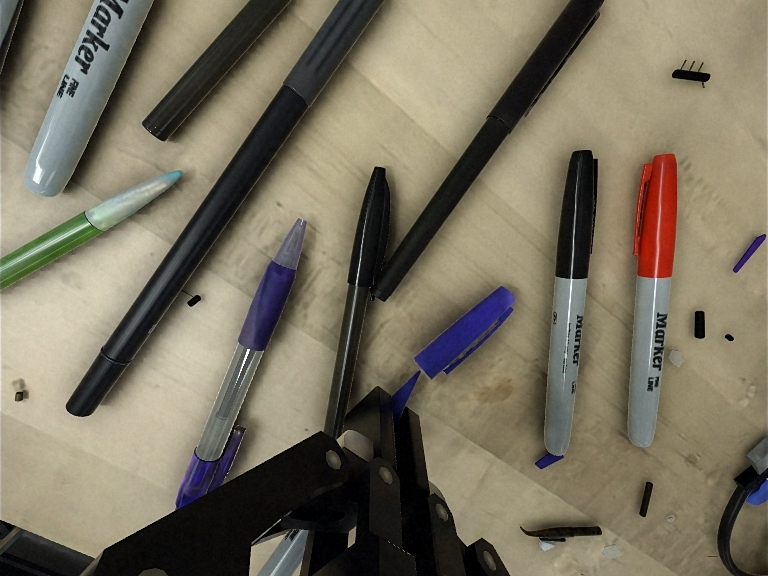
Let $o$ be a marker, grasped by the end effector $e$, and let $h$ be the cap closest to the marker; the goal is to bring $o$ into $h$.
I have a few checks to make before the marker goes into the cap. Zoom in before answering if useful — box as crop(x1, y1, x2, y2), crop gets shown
crop(360, 340, 460, 440)
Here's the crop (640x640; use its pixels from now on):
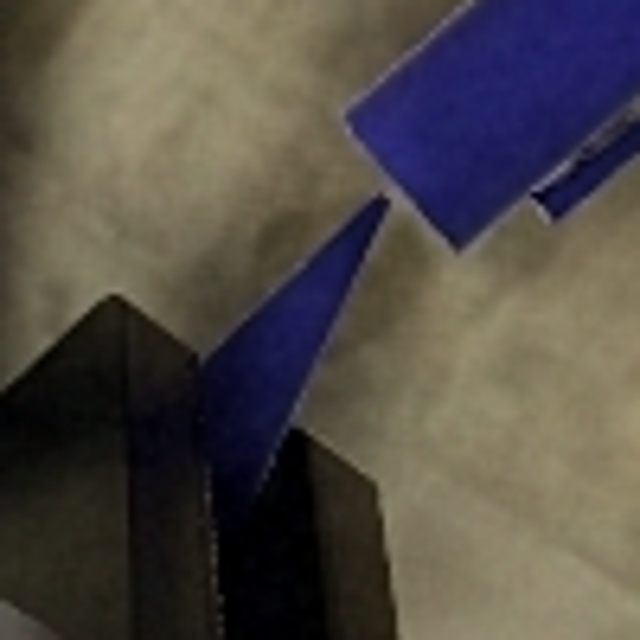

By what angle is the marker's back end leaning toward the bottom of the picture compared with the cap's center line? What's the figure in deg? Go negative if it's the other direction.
13
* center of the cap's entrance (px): (398, 185)
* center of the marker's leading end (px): (384, 196)
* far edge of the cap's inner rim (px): (398, 186)
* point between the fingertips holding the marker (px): (136, 483)
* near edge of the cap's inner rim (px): (398, 185)
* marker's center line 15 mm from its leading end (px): (244, 393)
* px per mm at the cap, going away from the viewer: 0.1
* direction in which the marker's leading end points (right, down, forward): [0.60, -0.79, 0.13]
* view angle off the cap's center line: 90°
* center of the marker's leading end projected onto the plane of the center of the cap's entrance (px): (397, 184)
